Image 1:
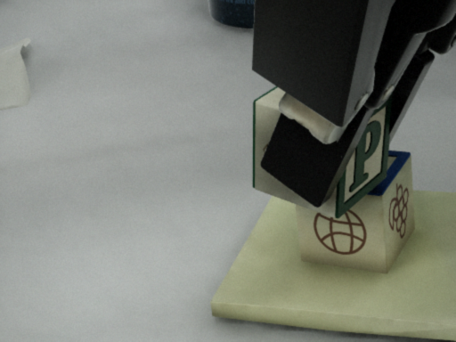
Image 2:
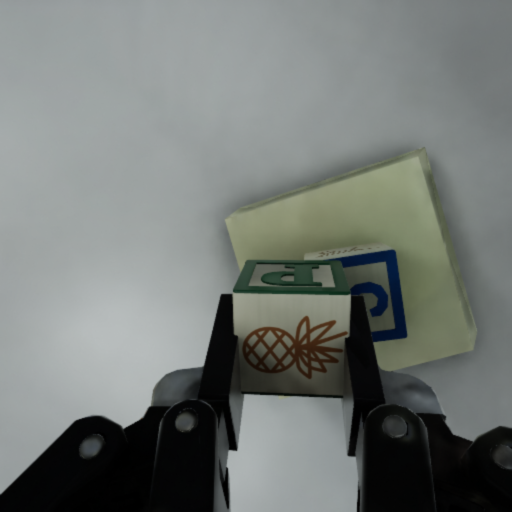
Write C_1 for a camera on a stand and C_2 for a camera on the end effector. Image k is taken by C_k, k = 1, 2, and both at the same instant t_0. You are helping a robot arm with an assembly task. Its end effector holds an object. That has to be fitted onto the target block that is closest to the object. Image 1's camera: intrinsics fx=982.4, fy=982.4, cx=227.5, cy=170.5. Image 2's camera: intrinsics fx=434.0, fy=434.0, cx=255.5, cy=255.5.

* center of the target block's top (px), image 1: (352, 167)
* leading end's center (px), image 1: (320, 183)
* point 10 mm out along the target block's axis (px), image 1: (350, 139)
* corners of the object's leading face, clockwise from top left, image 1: (252, 189), (304, 150), (386, 177), (337, 220)
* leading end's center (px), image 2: (292, 304)
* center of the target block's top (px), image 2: (355, 300)
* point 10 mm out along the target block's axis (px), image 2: (359, 307)
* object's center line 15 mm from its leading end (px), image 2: (291, 322)
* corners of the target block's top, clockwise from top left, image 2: (303, 262), (395, 248), (408, 338), (318, 350)
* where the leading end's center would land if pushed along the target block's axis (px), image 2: (293, 301)
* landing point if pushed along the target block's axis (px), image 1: (321, 195)
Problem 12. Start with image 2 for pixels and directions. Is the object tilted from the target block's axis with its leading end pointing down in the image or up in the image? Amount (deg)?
8° up
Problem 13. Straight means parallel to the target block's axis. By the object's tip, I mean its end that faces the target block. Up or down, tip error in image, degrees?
Up 8°
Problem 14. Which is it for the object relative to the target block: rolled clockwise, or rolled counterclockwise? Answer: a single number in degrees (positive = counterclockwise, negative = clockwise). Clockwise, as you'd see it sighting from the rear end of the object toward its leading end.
-10
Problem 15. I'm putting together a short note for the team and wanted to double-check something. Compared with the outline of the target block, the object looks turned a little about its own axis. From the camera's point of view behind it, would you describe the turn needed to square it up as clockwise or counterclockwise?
Counterclockwise
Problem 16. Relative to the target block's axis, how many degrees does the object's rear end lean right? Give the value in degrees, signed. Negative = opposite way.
1
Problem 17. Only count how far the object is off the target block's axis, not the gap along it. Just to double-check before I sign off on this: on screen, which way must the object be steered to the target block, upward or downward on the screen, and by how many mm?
Upward, 1 mm
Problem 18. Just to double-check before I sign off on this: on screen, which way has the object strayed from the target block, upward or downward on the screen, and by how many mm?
Downward, 1 mm
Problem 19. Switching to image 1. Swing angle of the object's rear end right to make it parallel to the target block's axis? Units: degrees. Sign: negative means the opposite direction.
-7
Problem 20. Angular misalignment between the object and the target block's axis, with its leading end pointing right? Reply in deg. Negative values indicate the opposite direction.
-7
